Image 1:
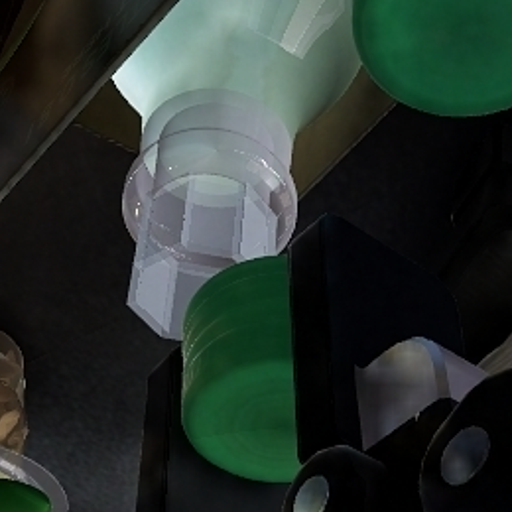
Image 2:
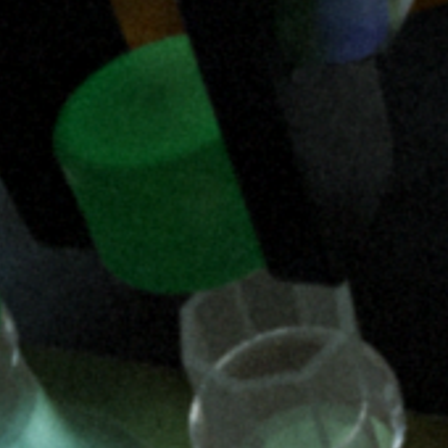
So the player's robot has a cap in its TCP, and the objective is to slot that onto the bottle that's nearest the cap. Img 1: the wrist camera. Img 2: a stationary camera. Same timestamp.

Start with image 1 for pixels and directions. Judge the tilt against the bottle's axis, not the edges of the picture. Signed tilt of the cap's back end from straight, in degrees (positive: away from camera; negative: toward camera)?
-2°
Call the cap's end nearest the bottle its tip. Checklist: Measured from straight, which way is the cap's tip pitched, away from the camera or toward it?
The tip is pitched 2° away from the camera.
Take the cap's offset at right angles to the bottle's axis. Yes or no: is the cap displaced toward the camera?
Yes
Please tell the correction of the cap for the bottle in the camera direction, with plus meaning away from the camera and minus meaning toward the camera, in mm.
+3 mm
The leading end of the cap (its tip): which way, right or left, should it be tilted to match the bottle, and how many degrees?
Right, 3°
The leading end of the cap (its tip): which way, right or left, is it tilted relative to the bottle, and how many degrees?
Left, 3°
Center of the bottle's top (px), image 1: (199, 296)
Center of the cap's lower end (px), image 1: (281, 319)
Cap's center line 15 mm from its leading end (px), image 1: (283, 406)
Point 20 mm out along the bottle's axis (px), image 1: (186, 411)
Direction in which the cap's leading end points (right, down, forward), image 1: [0.01, -0.73, 0.68]
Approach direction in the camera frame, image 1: [0.07, -0.75, 0.65]
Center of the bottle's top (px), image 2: (263, 317)
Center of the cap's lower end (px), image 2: (209, 222)
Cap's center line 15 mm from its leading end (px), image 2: (169, 118)
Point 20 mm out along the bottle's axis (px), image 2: (221, 185)
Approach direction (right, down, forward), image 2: [0.26, 0.71, 0.65]
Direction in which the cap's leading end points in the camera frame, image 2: [0.31, 0.73, 0.61]
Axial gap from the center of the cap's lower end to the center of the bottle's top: 6 mm
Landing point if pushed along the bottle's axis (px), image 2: (220, 256)
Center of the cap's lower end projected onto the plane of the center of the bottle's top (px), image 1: (282, 287)
